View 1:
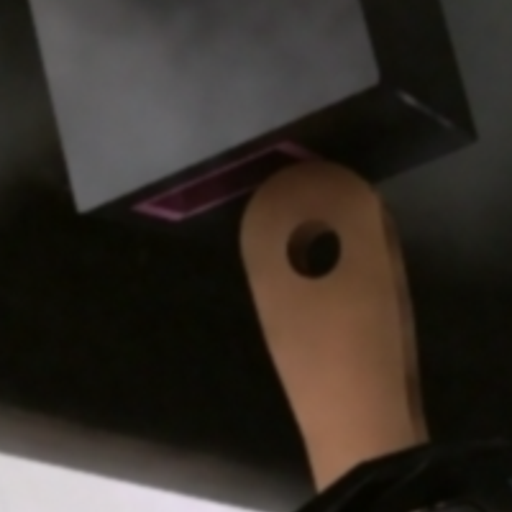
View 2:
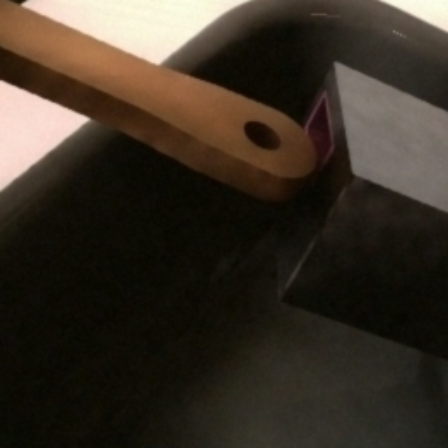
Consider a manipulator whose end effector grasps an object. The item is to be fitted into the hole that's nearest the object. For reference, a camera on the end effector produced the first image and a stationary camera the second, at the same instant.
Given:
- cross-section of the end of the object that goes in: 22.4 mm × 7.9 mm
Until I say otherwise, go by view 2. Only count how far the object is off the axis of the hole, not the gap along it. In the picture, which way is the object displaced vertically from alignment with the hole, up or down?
Down
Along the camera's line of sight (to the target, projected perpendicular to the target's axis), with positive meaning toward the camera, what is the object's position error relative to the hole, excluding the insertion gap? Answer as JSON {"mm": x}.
{"mm": 8.3}
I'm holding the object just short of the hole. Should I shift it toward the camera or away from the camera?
I should shift it away from the camera.
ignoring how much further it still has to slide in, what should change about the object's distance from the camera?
make it farther
